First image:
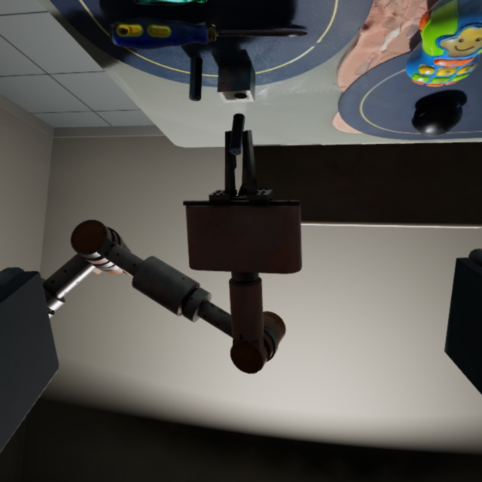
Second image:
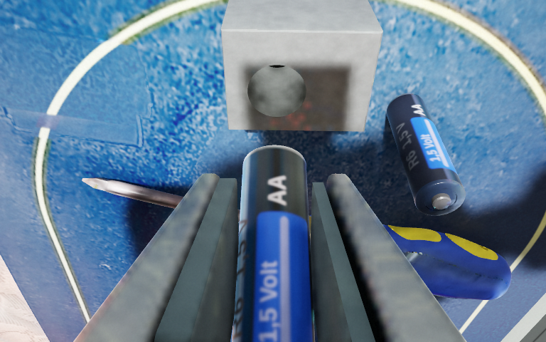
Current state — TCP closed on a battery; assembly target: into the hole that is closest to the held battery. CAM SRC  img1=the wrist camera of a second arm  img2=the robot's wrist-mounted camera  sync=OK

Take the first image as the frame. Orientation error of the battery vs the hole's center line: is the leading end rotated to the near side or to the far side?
far side

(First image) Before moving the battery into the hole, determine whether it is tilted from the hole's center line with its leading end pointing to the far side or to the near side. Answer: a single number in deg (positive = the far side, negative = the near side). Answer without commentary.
13

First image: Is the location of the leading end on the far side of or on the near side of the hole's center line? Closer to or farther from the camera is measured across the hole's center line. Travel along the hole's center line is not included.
near side

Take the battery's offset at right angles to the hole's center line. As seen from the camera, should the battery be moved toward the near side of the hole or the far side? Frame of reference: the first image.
far

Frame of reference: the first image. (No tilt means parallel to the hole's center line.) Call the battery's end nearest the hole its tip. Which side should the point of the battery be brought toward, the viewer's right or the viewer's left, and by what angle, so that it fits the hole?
The viewer's left, 4°

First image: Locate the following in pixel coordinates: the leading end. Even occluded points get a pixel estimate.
[239, 116]

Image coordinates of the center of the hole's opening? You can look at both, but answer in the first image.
[240, 95]

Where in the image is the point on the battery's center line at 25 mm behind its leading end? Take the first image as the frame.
[237, 134]

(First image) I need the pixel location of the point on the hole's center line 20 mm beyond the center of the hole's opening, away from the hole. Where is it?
[239, 111]

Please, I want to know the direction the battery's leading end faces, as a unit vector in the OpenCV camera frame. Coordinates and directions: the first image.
[0.10, -0.94, 0.33]

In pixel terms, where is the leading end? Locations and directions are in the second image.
[274, 163]

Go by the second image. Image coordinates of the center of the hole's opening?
[276, 92]

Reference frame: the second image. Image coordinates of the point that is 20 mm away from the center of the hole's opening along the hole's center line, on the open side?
[276, 135]

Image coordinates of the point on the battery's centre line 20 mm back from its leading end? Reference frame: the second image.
[274, 245]

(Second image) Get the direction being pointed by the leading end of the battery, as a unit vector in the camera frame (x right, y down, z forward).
[0.01, -0.81, 0.59]

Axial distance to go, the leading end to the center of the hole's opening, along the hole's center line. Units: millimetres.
27.2 mm

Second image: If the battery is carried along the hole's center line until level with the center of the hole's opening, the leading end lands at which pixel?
[275, 99]

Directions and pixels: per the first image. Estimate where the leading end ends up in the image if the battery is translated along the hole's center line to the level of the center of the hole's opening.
[240, 94]
